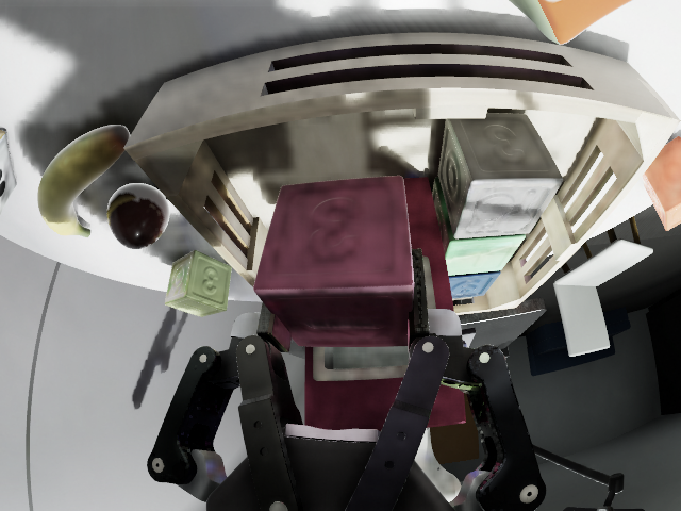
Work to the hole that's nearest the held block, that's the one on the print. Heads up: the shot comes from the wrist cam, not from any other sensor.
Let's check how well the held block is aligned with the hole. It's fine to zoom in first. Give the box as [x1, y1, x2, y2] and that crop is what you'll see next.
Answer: [260, 220, 480, 440]
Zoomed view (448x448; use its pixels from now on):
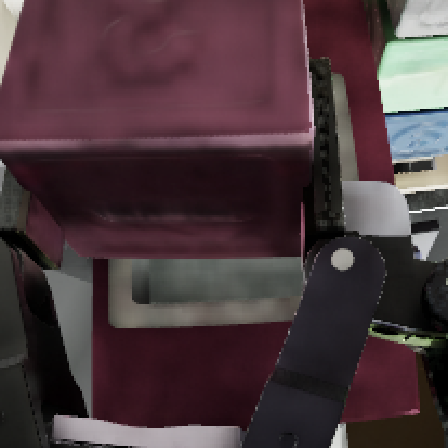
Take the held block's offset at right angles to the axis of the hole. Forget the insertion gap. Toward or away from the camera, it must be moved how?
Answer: Toward the camera
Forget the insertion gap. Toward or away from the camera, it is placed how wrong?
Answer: Too far away from the camera
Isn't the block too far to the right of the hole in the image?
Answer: No
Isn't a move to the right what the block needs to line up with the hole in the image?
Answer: Yes
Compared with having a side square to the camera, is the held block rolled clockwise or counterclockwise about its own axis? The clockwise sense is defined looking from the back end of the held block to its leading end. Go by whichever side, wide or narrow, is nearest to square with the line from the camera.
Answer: Clockwise
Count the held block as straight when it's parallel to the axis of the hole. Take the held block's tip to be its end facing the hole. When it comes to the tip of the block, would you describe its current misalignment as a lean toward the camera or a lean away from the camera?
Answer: Toward
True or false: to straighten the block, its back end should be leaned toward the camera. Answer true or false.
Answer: true
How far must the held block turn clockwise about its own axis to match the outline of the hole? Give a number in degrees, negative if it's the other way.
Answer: -3
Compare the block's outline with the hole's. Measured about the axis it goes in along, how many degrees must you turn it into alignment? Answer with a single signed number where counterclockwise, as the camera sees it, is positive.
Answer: +3 degrees
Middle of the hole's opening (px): [234, 196]
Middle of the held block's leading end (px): [193, 158]
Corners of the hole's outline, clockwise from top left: [131, 107], [325, 92], [348, 291], [131, 304]
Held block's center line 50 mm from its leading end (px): [158, 27]
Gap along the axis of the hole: 16.1 mm
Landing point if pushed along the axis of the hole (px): [199, 178]
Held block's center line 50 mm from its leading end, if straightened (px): [167, 64]
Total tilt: 10°
